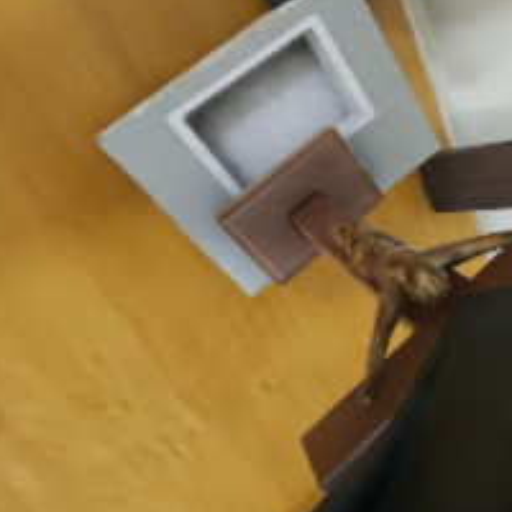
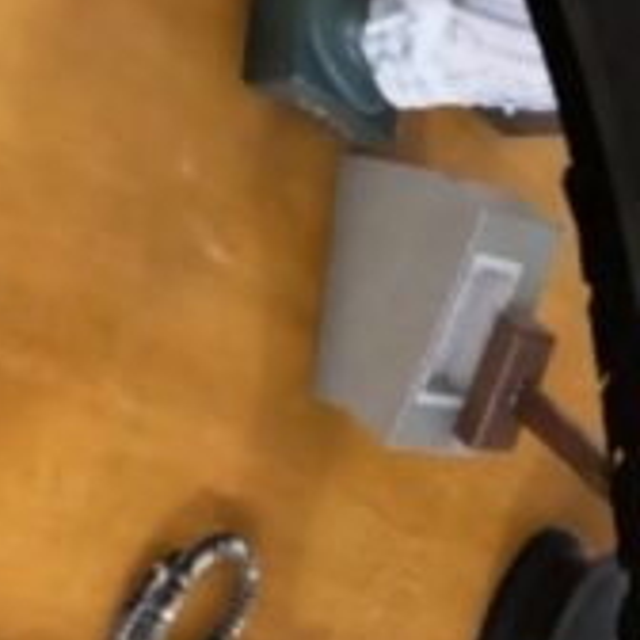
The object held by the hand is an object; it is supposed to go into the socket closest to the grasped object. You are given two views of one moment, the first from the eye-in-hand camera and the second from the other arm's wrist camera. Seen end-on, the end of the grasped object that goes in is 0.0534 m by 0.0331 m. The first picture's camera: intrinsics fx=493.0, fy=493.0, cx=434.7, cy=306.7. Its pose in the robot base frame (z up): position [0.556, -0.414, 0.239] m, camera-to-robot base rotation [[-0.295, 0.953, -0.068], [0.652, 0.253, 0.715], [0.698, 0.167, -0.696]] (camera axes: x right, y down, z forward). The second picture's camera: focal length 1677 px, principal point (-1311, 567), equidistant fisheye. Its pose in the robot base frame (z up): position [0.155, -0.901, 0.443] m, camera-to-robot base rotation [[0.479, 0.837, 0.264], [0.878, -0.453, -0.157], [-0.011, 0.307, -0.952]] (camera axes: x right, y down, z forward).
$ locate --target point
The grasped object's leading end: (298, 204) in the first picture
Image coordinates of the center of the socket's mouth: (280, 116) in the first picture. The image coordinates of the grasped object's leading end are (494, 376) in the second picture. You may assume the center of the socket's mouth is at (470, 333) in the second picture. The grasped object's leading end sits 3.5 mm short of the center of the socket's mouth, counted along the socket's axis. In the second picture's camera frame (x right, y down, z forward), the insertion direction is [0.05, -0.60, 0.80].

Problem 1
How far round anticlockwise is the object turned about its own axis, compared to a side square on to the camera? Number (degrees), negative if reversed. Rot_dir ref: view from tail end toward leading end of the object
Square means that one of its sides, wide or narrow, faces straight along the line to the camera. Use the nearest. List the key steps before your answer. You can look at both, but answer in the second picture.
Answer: Across its leading end, its midline runs from (470, 435) to (517, 315)
Square to the camera, that would run from (461, 432) to (526, 319)
So it's rolled about 17° anticlockwise
Final answer: 17

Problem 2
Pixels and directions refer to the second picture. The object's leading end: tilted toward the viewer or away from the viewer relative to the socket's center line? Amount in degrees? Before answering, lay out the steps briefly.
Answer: If it were straight, the object would be seen about 62° from end-on
It's seen about 58° from end-on
Its tail end leans 62 - 58 = 4° toward the viewer, so its leading end points away from the viewer
Final answer: 4° away

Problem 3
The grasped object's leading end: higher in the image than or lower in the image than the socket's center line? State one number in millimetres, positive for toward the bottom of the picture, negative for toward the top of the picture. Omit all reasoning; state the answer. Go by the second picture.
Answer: 6.9

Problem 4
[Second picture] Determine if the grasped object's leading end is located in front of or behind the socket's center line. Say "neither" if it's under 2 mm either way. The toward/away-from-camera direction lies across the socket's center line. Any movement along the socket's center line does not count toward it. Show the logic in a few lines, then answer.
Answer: Leading end at (494, 376), socket at (470, 333)
Gap along the axis ≈ 3.5 mm
Pushed straight in, it lands at (489, 371)
Its miss has a component of 36.2 px away from the viewer
Scale that way ≈ 1.16 px/mm
Offset = 36.2 / 1.16 = 31.2 mm
Final answer: behind

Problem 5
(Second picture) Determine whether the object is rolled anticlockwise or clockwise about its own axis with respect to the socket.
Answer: anticlockwise

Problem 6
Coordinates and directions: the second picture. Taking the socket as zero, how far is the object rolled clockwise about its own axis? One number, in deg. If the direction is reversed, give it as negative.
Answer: -2
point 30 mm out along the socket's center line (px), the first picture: (299, 121)
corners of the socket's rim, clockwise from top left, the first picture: (180, 117), (311, 25), (365, 115), (251, 201)
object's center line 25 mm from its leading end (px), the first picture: (314, 213)
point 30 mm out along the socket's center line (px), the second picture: (519, 376)
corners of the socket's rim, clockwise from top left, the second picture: (475, 263), (516, 273), (464, 398), (421, 393)
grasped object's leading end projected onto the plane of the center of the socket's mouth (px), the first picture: (296, 202)
